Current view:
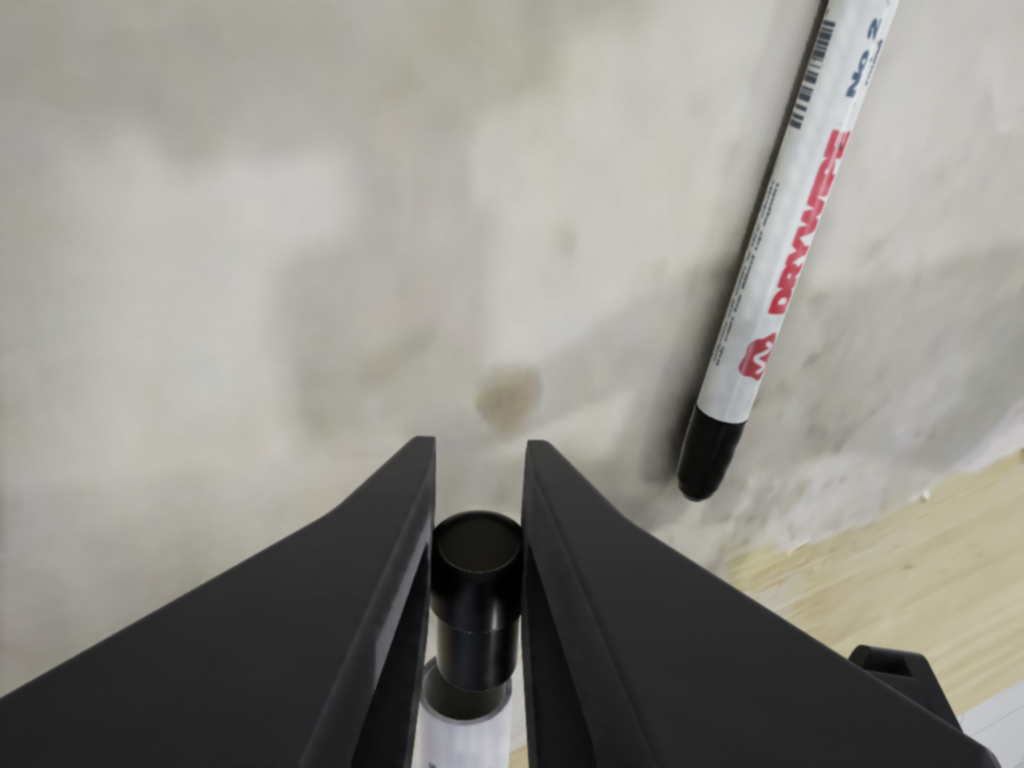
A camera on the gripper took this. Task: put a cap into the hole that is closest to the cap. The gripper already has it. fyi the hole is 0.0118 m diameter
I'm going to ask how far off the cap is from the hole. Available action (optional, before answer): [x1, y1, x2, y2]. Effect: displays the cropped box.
[280, 418, 630, 768]
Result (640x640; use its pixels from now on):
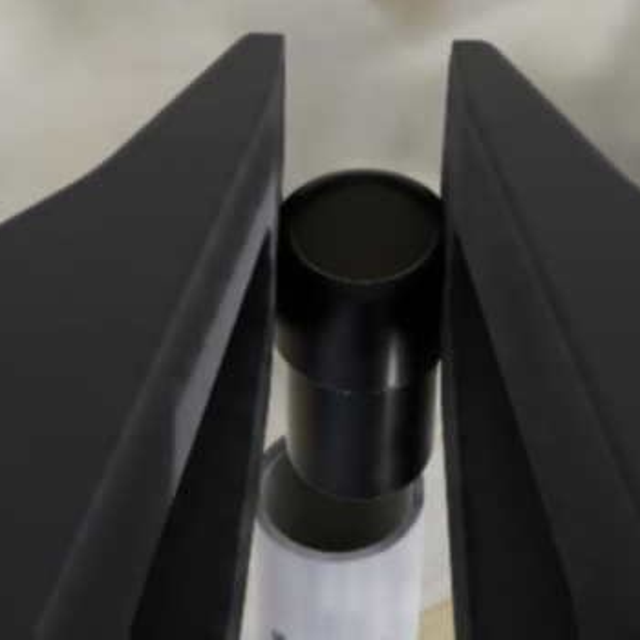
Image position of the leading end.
x=360, y=441
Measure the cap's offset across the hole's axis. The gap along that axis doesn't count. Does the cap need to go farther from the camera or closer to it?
Closer to the camera, by 1.9 mm.
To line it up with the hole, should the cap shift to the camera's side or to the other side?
the camera's side
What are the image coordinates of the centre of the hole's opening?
x=337, y=486
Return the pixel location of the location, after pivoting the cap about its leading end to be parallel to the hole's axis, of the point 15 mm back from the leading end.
x=363, y=305
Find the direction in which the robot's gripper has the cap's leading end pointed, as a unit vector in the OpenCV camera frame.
[-0.03, 0.82, 0.57]
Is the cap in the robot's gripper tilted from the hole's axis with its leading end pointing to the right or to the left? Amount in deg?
0°
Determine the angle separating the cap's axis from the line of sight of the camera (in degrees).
38
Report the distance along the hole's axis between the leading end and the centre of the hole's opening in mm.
3.0 mm
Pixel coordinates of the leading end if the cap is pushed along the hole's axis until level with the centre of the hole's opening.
x=359, y=467
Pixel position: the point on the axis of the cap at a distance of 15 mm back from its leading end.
x=362, y=312
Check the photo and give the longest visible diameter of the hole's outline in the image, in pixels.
152
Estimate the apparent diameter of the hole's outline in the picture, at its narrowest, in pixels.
123
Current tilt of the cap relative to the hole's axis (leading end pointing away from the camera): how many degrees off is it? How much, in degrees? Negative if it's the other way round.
+3
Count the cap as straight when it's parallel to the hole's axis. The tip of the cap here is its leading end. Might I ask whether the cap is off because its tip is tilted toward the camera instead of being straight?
No
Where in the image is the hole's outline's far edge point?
x=339, y=427
